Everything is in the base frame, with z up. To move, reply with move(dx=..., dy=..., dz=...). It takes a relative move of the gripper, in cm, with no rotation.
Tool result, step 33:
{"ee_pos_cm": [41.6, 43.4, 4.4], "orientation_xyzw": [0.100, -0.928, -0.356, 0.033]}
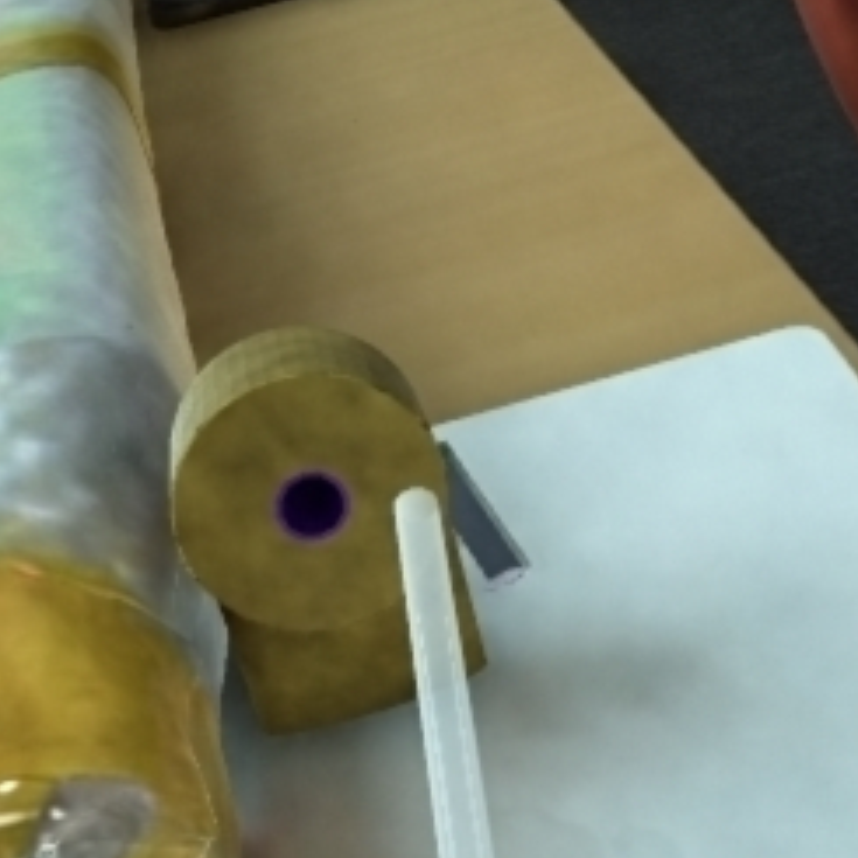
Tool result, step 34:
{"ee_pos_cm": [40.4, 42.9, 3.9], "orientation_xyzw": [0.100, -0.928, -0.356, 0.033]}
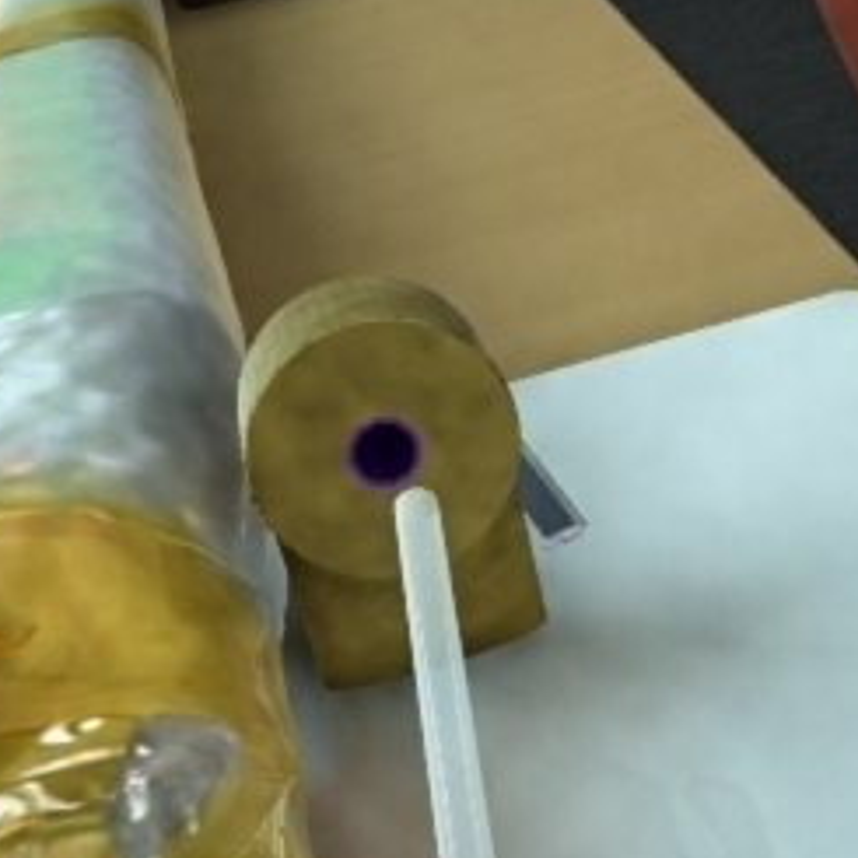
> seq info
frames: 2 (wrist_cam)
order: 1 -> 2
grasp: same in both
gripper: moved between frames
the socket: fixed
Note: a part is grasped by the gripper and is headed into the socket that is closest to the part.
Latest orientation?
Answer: [0.100, -0.928, -0.356, 0.033]

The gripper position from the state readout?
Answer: [40.4, 42.9, 3.9]
